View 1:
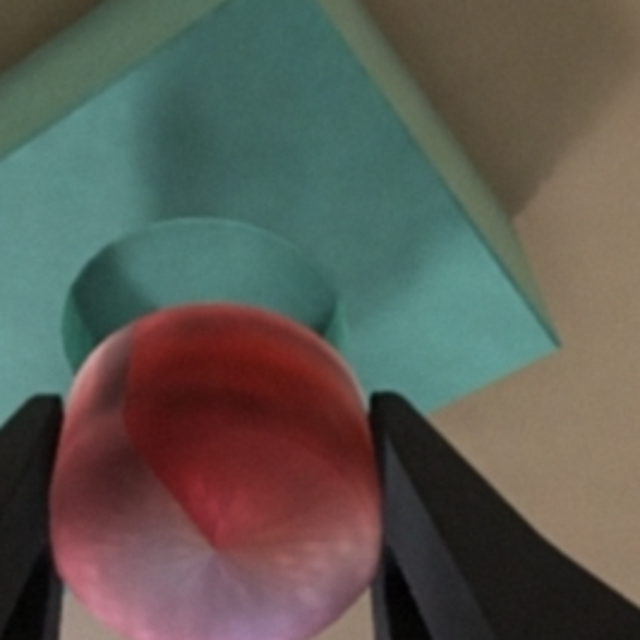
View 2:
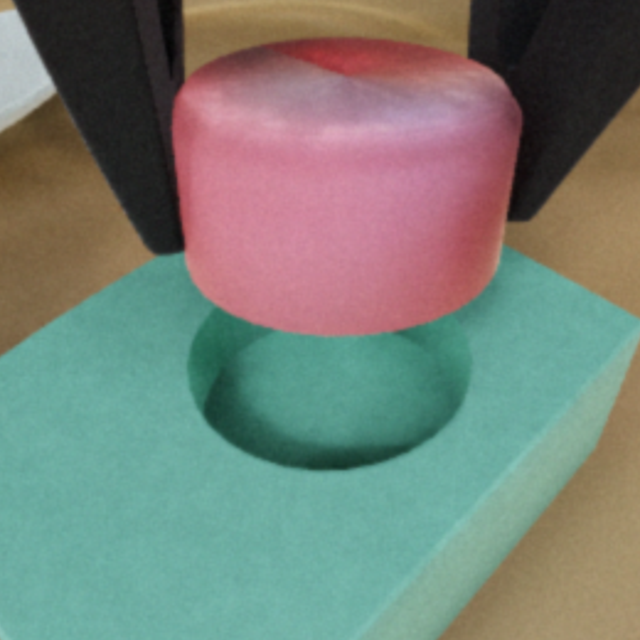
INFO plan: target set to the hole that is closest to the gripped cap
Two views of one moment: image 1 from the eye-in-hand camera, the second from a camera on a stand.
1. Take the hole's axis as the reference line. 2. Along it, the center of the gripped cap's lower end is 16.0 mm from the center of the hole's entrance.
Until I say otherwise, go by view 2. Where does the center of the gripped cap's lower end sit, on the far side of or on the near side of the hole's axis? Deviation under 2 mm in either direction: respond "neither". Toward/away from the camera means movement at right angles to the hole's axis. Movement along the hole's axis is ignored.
neither
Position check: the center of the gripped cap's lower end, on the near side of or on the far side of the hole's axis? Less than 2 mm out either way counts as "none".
none
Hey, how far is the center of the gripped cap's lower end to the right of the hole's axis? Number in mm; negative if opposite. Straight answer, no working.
1.6
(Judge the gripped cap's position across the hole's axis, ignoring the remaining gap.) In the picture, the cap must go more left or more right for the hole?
More left
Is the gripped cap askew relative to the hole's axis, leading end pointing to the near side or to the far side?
Near side
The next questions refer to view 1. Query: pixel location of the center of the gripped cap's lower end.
(217, 432)
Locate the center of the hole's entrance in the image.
(204, 339)
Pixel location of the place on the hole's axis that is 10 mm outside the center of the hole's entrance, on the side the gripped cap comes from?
(202, 395)
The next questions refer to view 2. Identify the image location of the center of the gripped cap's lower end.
(341, 236)
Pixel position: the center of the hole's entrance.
(328, 352)
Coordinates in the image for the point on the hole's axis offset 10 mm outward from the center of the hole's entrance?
(326, 285)
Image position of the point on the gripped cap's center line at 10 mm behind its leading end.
(344, 146)
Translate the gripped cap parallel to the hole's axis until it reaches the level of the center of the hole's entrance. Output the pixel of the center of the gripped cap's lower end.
(342, 349)
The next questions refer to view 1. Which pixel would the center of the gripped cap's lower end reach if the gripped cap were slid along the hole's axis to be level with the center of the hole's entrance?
(218, 338)
